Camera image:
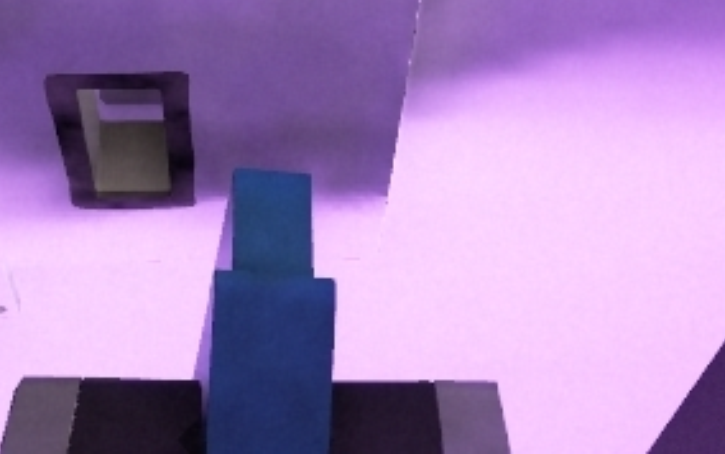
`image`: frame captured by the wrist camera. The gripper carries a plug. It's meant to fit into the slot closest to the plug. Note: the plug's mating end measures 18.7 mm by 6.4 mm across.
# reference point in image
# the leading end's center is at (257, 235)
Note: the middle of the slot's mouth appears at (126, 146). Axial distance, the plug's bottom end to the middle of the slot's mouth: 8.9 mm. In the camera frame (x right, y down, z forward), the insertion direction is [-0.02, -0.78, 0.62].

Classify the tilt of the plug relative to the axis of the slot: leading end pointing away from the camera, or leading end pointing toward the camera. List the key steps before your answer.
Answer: If it were straight, the plug would be seen about 64° from end-on
It's seen about 56° from end-on
Its back end leans 64 - 56 = 8° toward the camera, so its leading end points away from the camera
=> away

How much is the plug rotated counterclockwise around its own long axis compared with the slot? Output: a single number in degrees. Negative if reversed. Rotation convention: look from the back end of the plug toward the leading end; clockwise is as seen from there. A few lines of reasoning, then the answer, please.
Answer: Across its leading end, its midline runs from (221, 232) to (294, 238)
Matched to the slot, that would run from (220, 235) to (294, 236)
So it's rolled about 8° clockwise
=> -8
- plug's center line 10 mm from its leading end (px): (256, 339)
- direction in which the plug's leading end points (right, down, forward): [0.00, -0.69, 0.73]
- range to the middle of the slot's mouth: 12.5 cm
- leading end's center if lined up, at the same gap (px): (121, 236)
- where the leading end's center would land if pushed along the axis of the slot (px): (256, 146)
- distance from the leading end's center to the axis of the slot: 11.8 mm
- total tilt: 8 degrees
